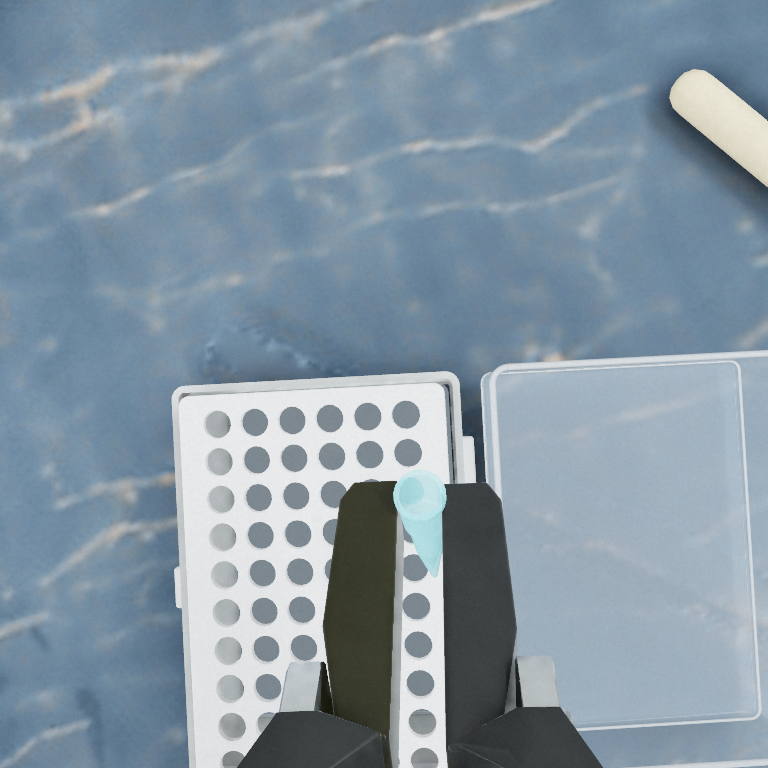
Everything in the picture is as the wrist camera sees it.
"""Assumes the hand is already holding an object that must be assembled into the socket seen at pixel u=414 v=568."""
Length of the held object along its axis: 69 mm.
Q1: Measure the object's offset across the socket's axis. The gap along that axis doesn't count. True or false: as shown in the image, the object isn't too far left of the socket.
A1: True

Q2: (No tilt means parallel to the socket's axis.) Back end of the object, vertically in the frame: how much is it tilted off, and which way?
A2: 24°, up

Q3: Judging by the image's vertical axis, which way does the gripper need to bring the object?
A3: Down
